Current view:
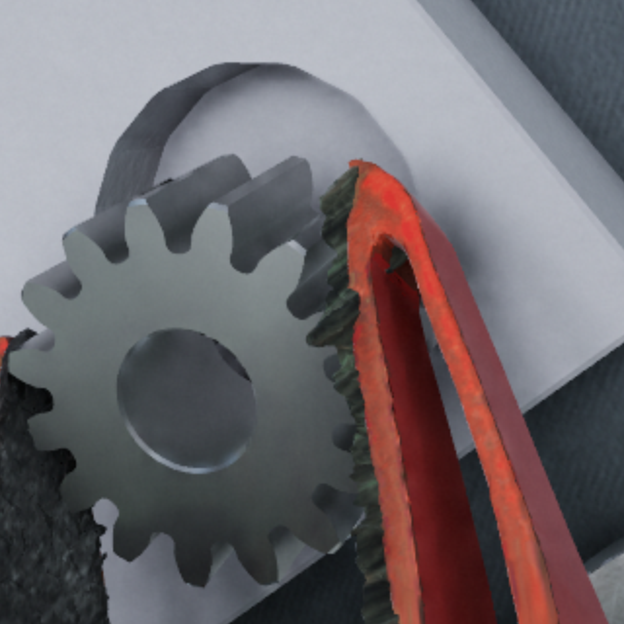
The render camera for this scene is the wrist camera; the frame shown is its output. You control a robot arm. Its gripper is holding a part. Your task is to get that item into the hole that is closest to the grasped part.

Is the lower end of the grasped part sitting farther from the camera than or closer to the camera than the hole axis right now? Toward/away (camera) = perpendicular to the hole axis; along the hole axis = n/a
closer

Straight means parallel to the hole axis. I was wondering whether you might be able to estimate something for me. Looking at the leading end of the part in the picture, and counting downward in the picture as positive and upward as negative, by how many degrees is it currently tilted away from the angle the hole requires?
-8°

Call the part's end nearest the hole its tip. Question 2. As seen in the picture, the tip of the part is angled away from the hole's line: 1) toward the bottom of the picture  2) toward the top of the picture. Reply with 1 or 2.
2

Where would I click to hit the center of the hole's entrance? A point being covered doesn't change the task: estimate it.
[250, 244]

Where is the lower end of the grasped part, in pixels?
[269, 326]

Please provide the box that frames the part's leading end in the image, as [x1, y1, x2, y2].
[110, 153, 443, 489]

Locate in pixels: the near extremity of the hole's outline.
[414, 180]

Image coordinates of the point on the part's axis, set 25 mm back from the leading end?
[186, 401]

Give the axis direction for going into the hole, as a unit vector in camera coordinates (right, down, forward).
[0.45, -0.12, 0.89]

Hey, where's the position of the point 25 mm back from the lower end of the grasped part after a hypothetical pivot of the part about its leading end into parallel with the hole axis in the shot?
[171, 370]

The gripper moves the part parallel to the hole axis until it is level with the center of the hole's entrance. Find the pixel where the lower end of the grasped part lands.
[295, 314]
